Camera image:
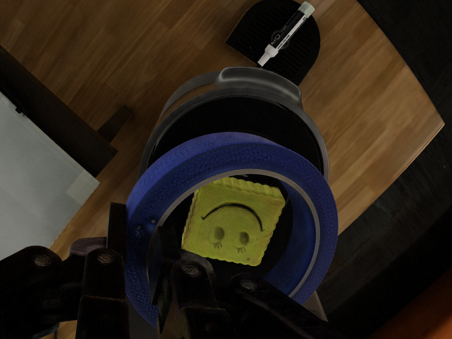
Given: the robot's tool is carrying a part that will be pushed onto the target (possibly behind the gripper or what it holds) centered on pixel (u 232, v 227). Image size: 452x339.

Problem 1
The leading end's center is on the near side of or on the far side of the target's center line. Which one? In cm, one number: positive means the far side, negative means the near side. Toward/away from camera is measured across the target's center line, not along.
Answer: -1.2
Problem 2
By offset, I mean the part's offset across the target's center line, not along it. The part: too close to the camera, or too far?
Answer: Too close
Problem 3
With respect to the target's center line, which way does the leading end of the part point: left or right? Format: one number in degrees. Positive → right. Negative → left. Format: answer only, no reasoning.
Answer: -13
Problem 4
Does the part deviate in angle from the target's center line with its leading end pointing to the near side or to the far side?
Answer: far side
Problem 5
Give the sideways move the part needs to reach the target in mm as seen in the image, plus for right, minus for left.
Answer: +5 mm
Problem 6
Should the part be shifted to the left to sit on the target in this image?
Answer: No
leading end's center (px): (224, 234)
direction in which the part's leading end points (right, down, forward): [-0.17, -0.26, 0.95]
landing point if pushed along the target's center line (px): (220, 211)
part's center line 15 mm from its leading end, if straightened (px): (226, 252)
